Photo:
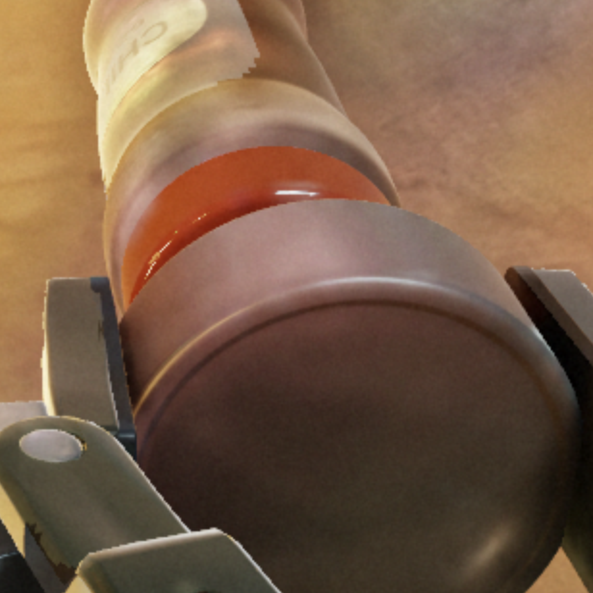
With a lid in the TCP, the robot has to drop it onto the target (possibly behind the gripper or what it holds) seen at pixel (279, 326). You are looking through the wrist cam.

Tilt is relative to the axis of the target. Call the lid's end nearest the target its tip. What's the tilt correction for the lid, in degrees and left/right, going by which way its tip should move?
2° right
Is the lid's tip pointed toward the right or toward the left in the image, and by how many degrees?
Toward the left, 2°
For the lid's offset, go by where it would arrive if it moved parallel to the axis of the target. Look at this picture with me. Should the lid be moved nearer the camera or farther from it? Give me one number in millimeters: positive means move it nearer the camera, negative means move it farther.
-9.2 mm
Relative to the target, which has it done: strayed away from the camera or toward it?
toward
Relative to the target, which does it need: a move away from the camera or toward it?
away
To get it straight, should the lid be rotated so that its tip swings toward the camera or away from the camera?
Toward the camera
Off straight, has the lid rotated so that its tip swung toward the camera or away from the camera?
Away from the camera
